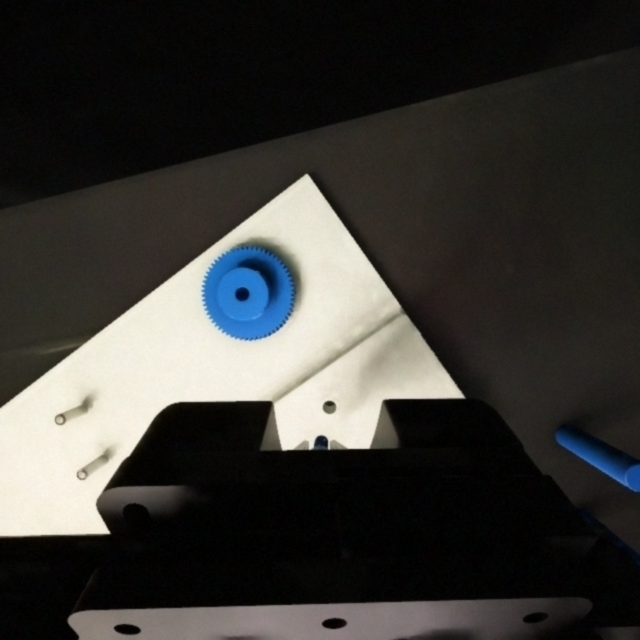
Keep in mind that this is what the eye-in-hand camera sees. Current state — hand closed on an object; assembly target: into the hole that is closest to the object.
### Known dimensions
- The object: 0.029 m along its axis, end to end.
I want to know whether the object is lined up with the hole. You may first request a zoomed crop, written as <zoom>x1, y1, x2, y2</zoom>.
<zoom>280, 370, 380, 470</zoom>
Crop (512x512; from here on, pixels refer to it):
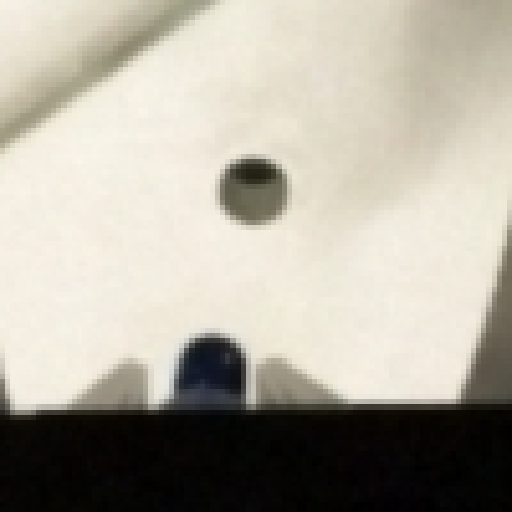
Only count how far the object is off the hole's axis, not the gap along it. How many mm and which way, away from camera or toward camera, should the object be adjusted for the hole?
14 mm toward the camera.
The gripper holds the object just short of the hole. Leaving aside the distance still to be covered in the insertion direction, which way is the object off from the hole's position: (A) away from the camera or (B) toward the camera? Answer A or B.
A
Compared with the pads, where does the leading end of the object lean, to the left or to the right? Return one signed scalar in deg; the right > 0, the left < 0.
3.7
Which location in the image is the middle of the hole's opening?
(253, 191)
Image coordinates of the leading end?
(212, 367)
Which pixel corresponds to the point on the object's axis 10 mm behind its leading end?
(208, 404)
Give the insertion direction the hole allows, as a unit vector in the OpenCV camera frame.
[0.05, -0.07, 1.00]
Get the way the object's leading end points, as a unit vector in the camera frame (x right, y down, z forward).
[0.04, 0.02, 1.00]
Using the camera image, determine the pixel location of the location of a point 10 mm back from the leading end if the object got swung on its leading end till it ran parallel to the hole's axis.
(208, 412)
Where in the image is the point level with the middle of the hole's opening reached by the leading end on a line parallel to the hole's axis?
(218, 292)
